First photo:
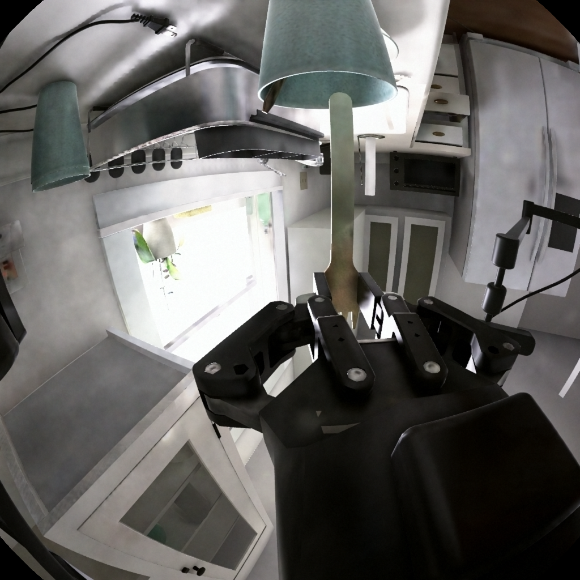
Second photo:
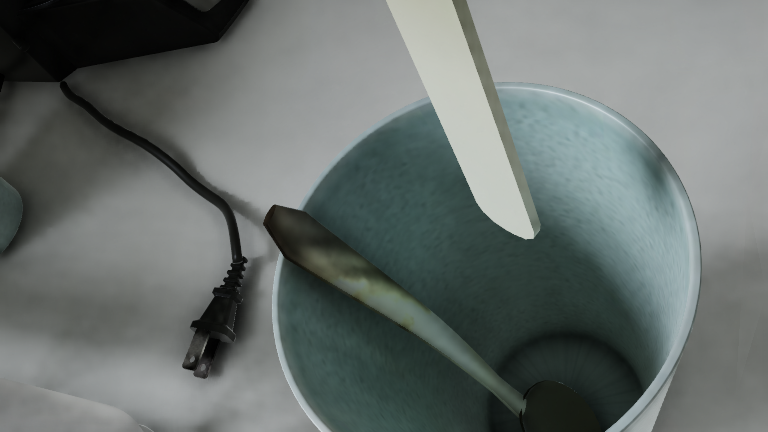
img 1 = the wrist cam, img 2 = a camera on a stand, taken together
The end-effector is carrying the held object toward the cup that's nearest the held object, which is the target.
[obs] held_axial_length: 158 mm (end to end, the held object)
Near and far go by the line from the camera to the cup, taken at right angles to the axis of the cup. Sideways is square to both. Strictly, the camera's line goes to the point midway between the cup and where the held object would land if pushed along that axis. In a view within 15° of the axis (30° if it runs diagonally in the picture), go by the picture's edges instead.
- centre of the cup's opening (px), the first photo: (327,94)
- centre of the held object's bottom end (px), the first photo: (340,93)
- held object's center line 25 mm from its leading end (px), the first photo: (341,129)
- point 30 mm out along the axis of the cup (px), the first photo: (330,136)
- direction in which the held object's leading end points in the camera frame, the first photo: [-0.03, -0.93, -0.37]
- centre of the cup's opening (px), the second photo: (463,259)
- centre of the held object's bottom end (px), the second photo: (513,228)
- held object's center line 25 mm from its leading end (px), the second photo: (485,155)
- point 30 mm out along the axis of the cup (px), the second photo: (415,188)
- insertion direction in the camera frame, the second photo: [0.36, 0.46, 0.81]
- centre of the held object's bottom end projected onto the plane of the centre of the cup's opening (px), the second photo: (515,232)
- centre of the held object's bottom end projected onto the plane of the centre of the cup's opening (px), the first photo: (339,90)
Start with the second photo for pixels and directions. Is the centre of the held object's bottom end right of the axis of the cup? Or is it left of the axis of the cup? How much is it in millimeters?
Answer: 11.8 mm right
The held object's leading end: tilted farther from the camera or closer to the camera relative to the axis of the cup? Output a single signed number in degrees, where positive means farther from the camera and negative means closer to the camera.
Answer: -3
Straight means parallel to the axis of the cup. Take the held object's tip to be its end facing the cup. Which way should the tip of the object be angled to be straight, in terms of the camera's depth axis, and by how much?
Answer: Away from the camera, 3°
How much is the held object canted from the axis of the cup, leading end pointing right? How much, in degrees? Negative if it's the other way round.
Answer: -3
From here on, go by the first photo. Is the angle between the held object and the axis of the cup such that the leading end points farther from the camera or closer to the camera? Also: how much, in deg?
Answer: 4° farther
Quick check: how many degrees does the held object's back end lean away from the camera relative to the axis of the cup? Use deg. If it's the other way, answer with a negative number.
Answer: -4
